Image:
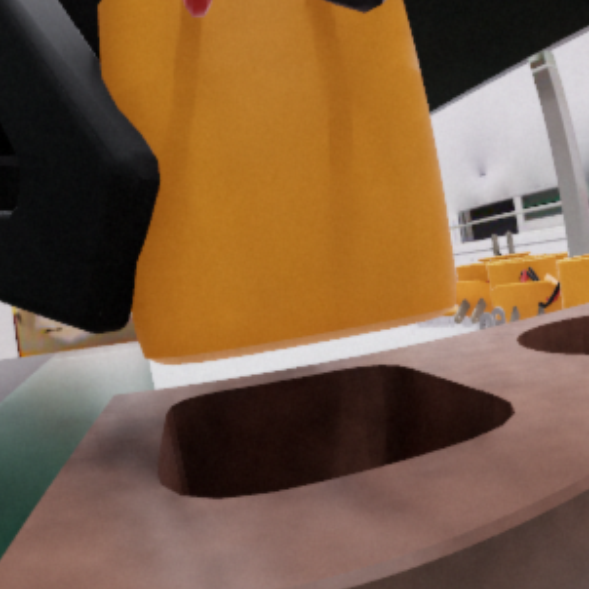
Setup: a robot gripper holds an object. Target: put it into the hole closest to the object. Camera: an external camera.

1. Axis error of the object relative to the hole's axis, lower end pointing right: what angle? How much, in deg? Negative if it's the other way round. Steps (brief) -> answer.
Lower end at (289, 333)
30 mm back along its center line: (248, 76)
If it were straight, that would be at (253, 71)
The difference has a component of 5.8 px left
At about 8.63 px/mm, that's 5.8 / 8.63 = 0.7 mm
Its rear end leans asin(0.7 / 30) = 1° that way, so its lower end points right
Answer: 1

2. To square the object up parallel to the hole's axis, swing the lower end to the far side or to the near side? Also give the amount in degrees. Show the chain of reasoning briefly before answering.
If it were straight, the object would be seen about 83° from end-on
It's seen about 85° from end-on
Its rear end leans 85 - 83 = 2° to the far side, so its lower end points to the near side
Answer: 2 degrees to the far side

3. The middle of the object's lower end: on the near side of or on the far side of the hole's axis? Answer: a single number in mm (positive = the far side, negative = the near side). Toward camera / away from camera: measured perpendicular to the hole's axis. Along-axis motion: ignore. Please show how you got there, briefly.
Lower end at (289, 333), hole at (314, 410)
Gap along the axis ≈ 9.6 mm
Pushed straight in, it lands at (301, 418)
Its miss has a component of 6.2 px to the near side
Scale that way ≈ 2.54 px/mm
Offset = 6.2 / 2.54 = 2.4 mm
Answer: -2.4

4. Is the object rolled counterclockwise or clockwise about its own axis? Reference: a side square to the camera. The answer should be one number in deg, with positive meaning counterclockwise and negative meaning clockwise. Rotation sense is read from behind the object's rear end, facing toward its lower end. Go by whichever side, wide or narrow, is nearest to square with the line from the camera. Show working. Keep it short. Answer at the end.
Across its lower end, its midline runs from (155, 355) to (411, 311)
Square to the camera, that would run from (159, 353) to (418, 311)
So it's rolled about 9° counterclockwise
Answer: 9

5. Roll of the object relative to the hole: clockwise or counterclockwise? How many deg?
2 degrees clockwise
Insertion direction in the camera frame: [0.14, 0.99, 0.01]
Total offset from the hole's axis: 3.0 mm
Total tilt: 2 degrees
